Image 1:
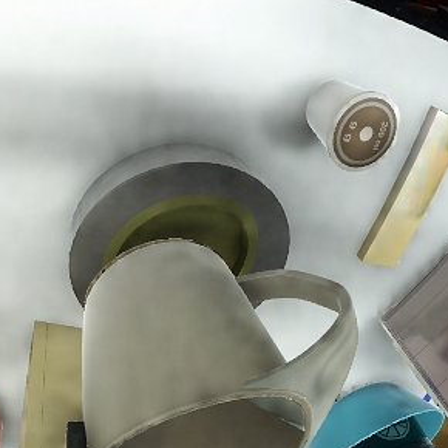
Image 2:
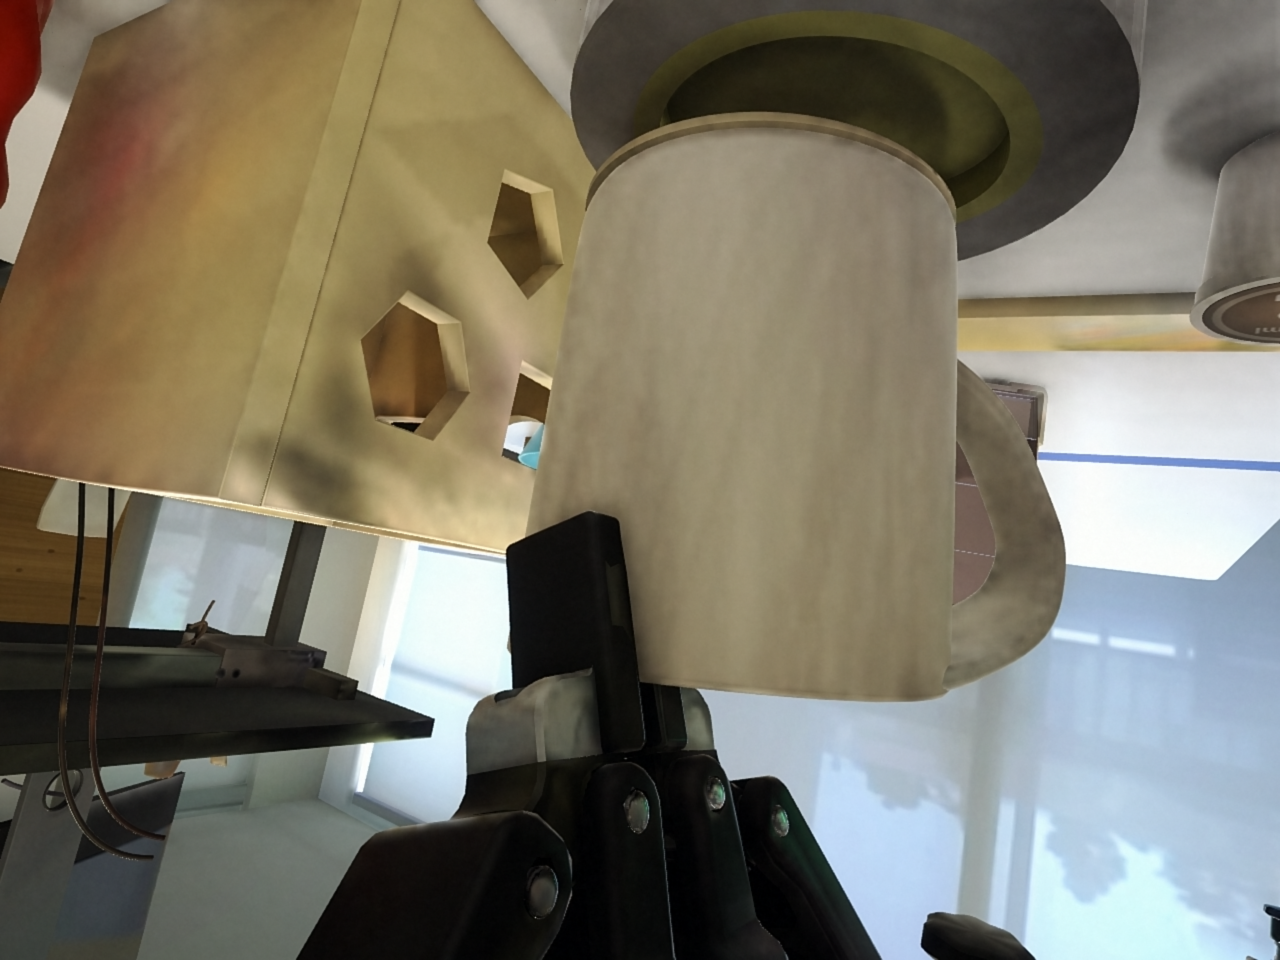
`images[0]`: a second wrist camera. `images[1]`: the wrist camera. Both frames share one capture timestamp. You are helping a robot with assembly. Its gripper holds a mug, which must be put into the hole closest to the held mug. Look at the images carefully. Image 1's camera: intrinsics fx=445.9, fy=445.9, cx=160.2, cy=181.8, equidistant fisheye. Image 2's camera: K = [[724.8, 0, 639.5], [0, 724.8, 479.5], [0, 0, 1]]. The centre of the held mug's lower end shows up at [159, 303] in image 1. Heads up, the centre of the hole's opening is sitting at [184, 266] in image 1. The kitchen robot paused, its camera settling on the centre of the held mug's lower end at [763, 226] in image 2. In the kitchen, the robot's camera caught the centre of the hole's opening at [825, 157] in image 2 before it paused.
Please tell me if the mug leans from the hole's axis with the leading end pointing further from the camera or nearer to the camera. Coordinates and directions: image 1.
further
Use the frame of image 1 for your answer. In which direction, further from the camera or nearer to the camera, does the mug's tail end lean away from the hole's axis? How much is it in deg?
4° nearer
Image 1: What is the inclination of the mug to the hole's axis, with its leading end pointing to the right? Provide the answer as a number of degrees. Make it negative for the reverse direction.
-1
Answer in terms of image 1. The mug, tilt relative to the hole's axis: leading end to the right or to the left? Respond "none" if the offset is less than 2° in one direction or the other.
none
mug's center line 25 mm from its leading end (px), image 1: [168, 335]
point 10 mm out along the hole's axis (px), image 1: [187, 277]
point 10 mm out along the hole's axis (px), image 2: [819, 192]
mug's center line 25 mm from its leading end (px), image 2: [753, 325]
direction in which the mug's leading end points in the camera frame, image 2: [0.13, -0.97, 0.19]
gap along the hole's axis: 29.0 mm
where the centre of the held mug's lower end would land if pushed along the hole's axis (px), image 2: [782, 115]
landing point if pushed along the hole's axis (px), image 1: [151, 270]
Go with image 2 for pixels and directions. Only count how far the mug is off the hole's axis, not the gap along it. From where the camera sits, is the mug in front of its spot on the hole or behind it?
in front
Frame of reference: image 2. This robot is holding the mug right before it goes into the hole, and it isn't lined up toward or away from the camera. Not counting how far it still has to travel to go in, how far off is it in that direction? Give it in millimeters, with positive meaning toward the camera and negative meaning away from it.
+15.0 mm
